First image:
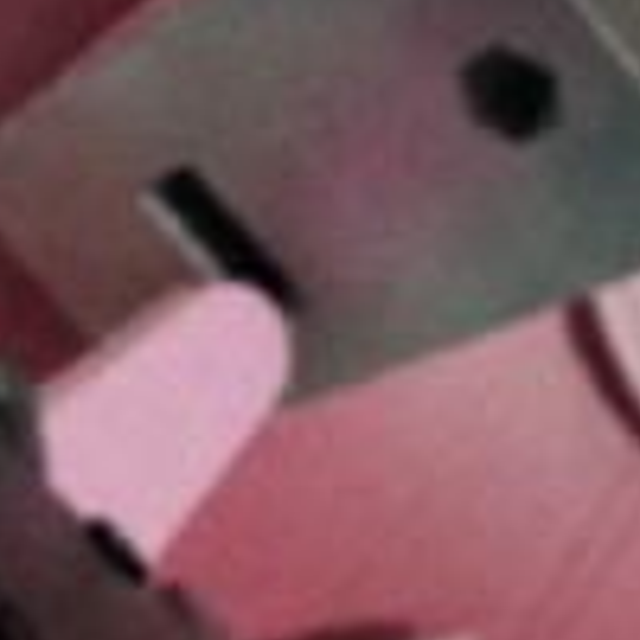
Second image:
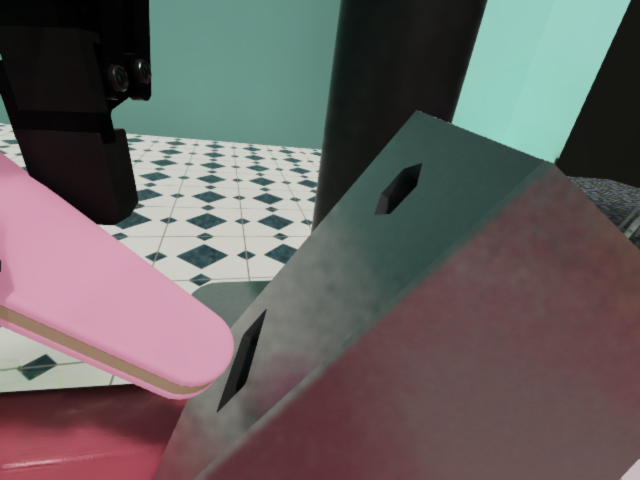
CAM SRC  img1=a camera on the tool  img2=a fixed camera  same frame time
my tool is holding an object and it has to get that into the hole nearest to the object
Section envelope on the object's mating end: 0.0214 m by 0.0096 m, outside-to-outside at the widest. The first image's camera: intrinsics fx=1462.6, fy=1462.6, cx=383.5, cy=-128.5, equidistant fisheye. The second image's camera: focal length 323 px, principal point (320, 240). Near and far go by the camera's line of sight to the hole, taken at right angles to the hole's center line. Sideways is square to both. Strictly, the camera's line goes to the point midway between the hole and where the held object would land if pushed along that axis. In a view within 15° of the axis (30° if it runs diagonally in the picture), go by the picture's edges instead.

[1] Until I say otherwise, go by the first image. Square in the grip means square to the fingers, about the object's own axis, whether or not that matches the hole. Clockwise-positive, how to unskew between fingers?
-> -10°
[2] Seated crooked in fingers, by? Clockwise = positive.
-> +10°
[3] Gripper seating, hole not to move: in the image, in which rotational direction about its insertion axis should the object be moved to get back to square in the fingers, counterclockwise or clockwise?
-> Counterclockwise
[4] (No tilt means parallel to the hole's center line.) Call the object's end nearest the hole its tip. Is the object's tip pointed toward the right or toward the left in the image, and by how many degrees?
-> Toward the right, 5°
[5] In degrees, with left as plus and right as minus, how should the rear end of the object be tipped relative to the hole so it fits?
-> -5°
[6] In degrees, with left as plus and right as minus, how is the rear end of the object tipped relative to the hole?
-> +5°
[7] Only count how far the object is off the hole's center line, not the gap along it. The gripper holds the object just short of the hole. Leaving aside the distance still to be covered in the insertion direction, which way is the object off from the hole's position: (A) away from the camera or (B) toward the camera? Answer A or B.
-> A
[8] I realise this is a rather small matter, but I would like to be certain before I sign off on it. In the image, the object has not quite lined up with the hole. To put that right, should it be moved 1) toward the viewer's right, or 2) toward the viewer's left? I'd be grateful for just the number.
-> 2
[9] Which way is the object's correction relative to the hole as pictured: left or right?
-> Left
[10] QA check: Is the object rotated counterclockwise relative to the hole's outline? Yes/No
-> No
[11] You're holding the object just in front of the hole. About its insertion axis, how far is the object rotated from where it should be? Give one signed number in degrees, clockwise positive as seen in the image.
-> +9°
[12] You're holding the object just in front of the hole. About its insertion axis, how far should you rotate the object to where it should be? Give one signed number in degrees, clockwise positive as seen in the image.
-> -9°
